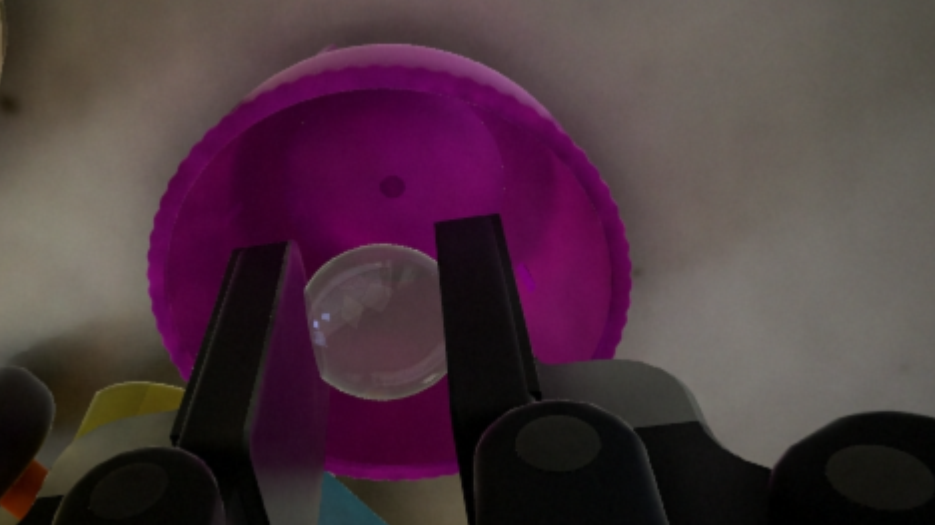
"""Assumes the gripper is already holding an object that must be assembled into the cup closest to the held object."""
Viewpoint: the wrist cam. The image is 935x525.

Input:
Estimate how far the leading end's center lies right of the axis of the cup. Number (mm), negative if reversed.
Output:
-0.2

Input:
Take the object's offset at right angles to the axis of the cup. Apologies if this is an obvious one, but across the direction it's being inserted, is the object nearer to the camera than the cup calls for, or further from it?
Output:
nearer

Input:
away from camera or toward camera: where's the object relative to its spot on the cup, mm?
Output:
toward camera, 0.8 mm

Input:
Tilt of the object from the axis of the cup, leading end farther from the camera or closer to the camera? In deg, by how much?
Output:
8° farther
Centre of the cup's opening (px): [385, 300]
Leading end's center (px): [382, 313]
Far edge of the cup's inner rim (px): [375, 470]
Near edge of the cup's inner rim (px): [397, 89]
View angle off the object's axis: 25°
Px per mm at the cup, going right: 8.2
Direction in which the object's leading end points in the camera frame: [0.07, -0.33, 0.94]
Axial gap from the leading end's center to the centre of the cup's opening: 4.2 mm
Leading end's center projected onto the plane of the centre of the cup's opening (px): [384, 294]
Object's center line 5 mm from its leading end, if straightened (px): [381, 337]
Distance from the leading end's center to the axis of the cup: 0.8 mm
